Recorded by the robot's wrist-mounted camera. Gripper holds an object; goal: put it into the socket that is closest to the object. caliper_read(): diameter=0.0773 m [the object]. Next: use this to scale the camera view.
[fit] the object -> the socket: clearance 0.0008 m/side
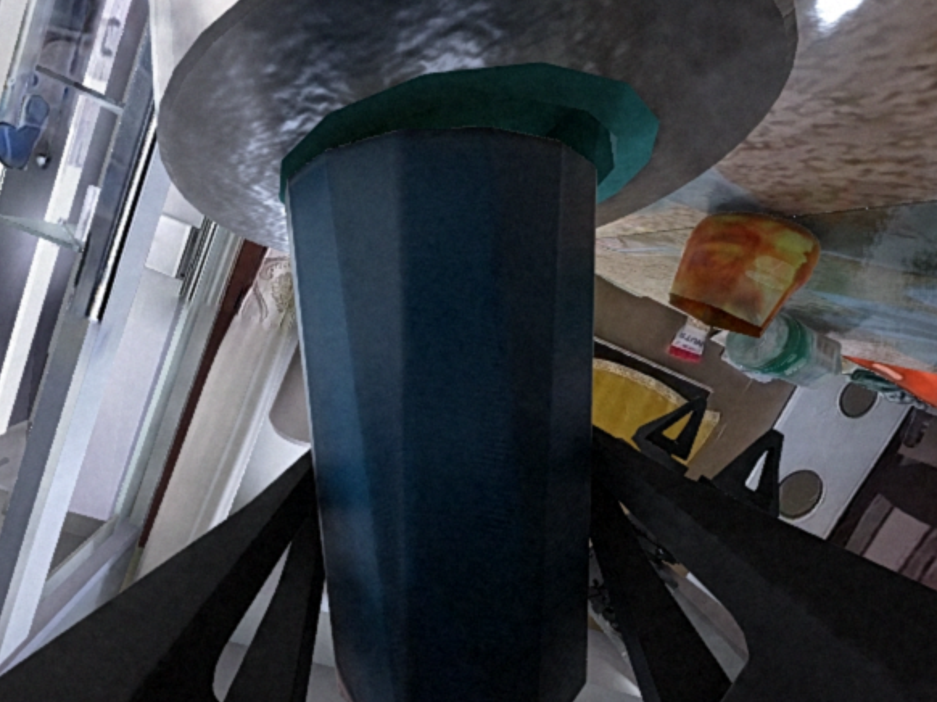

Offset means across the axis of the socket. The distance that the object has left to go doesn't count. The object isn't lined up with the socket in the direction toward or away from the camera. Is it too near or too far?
Too near
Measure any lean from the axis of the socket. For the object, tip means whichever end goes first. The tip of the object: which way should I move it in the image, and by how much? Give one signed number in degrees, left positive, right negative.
4°
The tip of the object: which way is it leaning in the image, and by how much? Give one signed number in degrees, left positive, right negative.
-4°
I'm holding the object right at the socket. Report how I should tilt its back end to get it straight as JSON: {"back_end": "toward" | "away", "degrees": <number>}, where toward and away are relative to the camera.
{"back_end": "toward", "degrees": 3}
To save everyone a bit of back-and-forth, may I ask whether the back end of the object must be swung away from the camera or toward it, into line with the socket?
Toward
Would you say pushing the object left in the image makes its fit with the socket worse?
Yes
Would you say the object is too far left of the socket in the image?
Yes
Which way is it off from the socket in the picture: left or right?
Left
